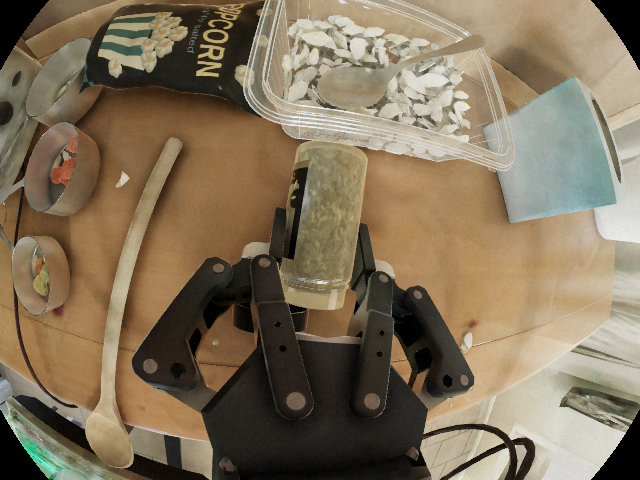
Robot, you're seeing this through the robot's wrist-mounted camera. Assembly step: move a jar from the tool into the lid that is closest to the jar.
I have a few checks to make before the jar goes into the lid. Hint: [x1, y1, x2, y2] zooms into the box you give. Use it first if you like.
[210, 110, 450, 350]
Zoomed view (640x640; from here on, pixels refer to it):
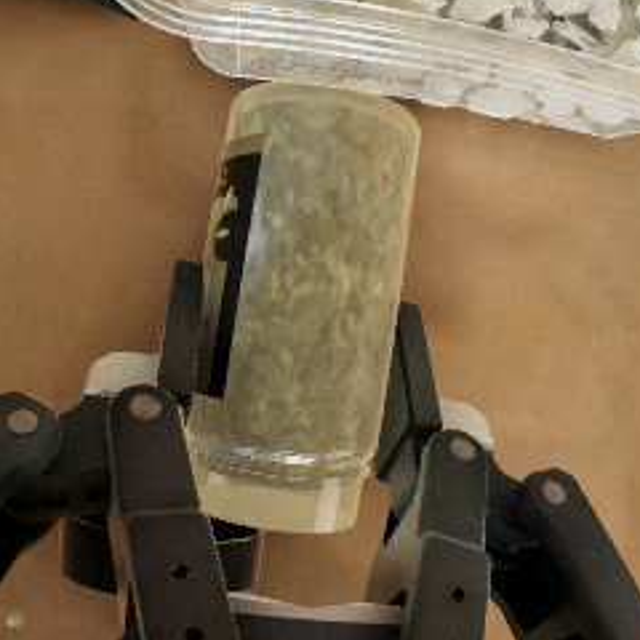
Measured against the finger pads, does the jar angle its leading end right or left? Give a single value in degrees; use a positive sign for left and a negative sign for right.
-1
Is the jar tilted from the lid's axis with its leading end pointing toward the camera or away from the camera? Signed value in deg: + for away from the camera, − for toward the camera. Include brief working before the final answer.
If it were straight, the jar would be seen about 81° from end-on
It's seen about 77° from end-on
Its rear end leans 81 - 77 = 4° toward the camera, so its leading end points away from the camera
Answer: 4
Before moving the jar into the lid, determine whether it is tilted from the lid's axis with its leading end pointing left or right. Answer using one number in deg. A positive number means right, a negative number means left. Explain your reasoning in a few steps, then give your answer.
Leading end at [267, 506]
50 mm back along its center line: [302, 274]
If it were straight, that would be at [295, 275]
The difference has a component of 5.6 px right
At about 4.66 px/mm, that's 5.6 / 4.66 = 1.2 mm
Its rear end leans asin(1.2 / 50) = 1° that way, so its leading end points left
Answer: -1
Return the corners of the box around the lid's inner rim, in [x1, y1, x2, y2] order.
[67, 498, 258, 541]
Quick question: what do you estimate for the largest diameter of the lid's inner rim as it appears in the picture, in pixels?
193 px
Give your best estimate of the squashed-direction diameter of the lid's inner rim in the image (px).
36 px
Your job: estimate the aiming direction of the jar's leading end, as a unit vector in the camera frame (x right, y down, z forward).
[-0.15, 0.99, -0.02]
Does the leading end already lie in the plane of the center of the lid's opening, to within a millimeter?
No
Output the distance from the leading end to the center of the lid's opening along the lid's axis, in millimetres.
5.9 mm
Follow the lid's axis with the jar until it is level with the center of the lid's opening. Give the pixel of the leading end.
[264, 533]
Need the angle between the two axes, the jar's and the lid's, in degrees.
5°
